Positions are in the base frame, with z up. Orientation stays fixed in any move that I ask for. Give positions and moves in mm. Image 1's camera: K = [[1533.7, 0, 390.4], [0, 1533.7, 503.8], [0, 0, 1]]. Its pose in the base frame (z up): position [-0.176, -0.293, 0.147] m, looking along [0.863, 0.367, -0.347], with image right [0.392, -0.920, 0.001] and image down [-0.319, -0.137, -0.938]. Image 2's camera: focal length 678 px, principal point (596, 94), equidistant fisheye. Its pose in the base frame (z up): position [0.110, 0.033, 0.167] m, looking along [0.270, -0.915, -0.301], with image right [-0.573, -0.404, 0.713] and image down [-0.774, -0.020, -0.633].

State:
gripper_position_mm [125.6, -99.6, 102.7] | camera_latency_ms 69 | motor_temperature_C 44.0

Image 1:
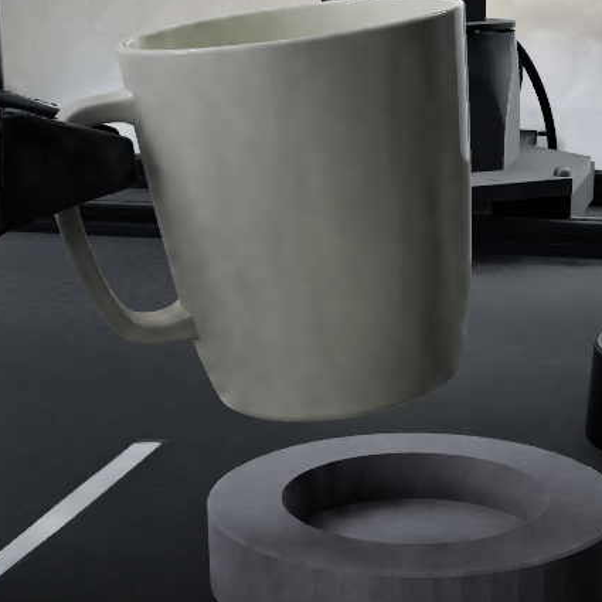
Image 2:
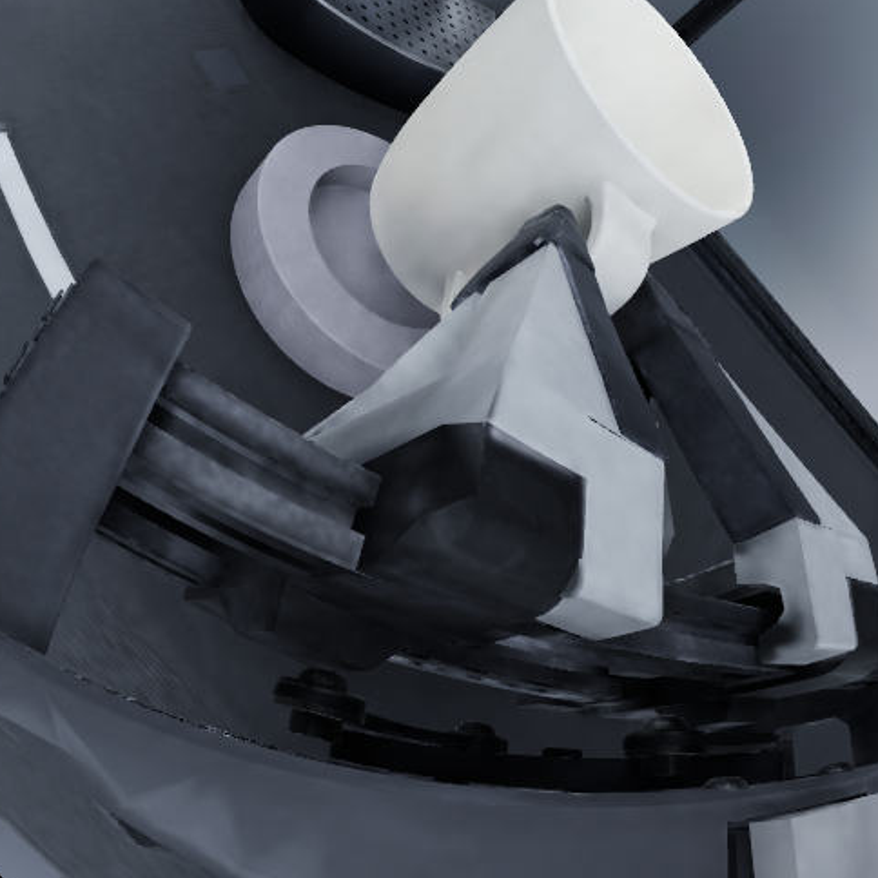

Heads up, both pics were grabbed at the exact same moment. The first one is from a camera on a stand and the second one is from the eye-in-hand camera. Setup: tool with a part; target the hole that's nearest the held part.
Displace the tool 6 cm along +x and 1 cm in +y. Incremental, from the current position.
[60.0, 10.0, 0.0]
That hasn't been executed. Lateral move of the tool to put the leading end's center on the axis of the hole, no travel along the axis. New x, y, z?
[141.5, -113.6, 102.7]
